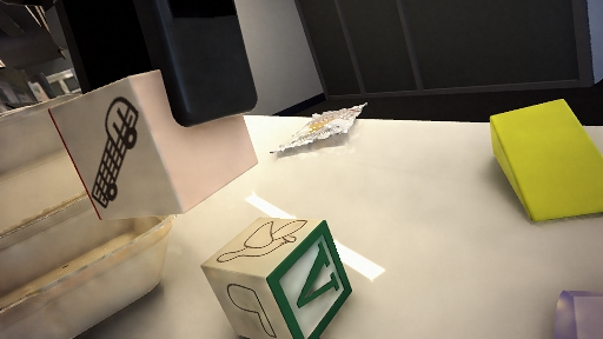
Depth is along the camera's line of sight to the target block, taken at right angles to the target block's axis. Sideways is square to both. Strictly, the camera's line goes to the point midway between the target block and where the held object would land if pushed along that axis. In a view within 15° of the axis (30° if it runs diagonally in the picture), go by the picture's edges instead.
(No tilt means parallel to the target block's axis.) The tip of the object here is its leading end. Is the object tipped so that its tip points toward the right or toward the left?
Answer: Its tip points toward the left.

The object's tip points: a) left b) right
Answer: a

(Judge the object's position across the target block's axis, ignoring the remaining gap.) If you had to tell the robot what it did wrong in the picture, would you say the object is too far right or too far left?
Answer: I'd say it's too far left.

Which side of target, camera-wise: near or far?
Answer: Near.

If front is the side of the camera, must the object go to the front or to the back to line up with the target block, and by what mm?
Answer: To the back, 12.0 mm.

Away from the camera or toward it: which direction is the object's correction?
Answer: Away from the camera.

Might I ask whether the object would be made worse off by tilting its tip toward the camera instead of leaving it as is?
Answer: Yes

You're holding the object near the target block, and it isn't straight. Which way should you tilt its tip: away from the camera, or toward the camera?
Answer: away

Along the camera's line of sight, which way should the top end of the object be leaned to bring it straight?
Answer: Toward the camera
